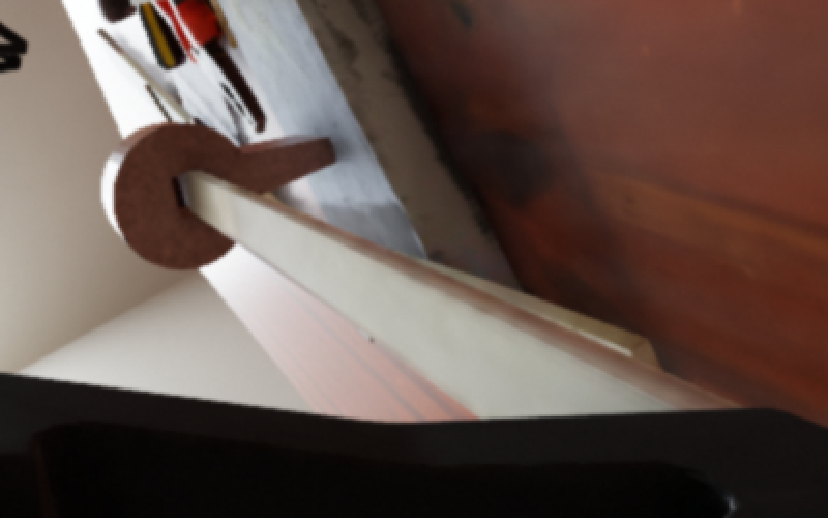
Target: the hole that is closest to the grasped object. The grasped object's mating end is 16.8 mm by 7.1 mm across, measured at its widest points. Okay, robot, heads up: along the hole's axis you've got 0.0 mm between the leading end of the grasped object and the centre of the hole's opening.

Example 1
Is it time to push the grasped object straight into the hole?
No. Roll the grasped object 10° counterclockwise, as seen from its rear end. Move the grasped object 4.0 mm left and 2.2 mm down in the image. Then slide it straight in.
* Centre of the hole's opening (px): [185, 196]
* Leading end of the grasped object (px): [195, 190]
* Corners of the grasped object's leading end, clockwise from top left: [185, 171], [200, 170], [204, 209], [189, 211]
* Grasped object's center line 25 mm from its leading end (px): [207, 198]
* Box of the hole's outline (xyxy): [171, 173, 199, 218]
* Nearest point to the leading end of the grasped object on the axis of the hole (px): [185, 196]
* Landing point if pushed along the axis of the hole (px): [195, 190]
